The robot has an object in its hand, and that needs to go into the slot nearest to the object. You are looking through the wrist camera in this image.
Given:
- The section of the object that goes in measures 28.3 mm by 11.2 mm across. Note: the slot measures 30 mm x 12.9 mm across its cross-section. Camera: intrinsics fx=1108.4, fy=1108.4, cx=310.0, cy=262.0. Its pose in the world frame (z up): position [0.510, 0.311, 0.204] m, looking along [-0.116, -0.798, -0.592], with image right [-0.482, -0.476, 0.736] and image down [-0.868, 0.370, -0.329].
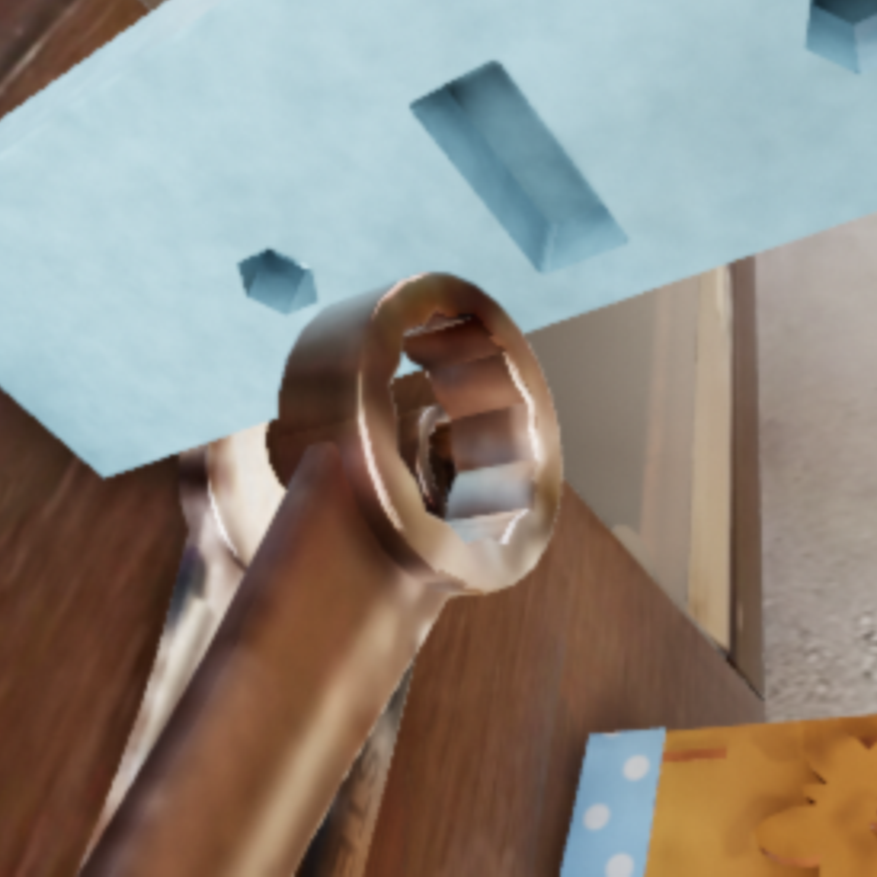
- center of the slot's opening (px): [520, 174]
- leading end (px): [478, 338]
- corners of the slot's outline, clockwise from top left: [405, 105], [496, 57], [631, 242], [541, 276]
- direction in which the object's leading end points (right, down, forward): [0.44, -0.57, 0.70]
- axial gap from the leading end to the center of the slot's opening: 27 mm
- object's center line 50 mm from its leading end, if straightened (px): [362, 817]
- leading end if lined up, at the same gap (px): [483, 328]
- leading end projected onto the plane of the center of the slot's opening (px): [516, 184]
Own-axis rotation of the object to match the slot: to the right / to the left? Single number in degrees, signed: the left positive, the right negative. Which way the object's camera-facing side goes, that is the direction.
-0.1
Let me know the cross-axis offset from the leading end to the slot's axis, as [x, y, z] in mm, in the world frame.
[1.0, 0.4, 1.3]
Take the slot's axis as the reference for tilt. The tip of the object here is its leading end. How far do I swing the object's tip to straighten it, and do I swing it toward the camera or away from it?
2.4°, toward the camera
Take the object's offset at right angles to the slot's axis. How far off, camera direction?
2 mm too far from the camera.
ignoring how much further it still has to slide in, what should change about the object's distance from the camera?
make it closer
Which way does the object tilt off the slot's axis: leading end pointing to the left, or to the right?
right
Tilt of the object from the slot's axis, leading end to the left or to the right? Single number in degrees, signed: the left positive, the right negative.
-10.1
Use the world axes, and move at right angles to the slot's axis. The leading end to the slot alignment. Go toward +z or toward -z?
+z
